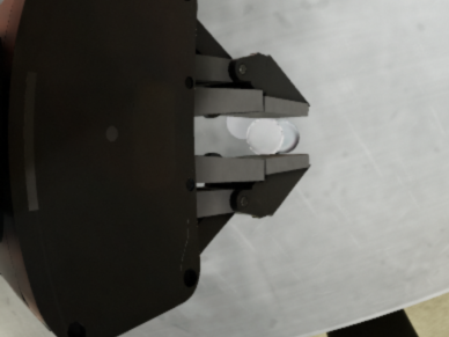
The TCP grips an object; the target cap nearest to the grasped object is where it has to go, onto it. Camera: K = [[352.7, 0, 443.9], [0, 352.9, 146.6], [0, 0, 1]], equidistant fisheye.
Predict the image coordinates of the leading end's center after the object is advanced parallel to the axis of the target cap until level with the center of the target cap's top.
[267, 128]
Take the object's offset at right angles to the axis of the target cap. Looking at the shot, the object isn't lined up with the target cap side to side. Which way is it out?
Left
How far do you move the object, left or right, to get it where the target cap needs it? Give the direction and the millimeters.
8.0 mm right
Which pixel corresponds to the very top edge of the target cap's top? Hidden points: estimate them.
[280, 120]
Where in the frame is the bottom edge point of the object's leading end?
[268, 155]
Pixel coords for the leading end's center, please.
[265, 136]
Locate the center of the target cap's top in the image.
[282, 137]
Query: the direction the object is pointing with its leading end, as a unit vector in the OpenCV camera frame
[-0.47, -0.06, 0.88]
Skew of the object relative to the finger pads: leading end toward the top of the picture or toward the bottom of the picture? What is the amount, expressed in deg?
Unclear from this view: probably between 19° up and 29° down. I'd look again from closer, or from another side.
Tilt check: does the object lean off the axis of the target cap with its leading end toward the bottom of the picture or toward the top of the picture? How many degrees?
Can't tell exactly from this view: somewhere between 10° up and 22° down. A closer look or another angle would help.
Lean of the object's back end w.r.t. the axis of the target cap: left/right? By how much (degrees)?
Hard to tell from this view: probably between 17° left and 15° right. A closer look or another angle would help.
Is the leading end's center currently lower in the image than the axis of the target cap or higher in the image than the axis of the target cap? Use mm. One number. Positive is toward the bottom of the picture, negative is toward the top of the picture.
-6.3
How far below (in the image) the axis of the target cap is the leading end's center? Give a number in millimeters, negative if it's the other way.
-6.3
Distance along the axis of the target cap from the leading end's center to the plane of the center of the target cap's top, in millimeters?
Unclear when looking along the axis: about 9 to 30 mm. A look from the side would settle it.
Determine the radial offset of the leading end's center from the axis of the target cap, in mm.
10.2
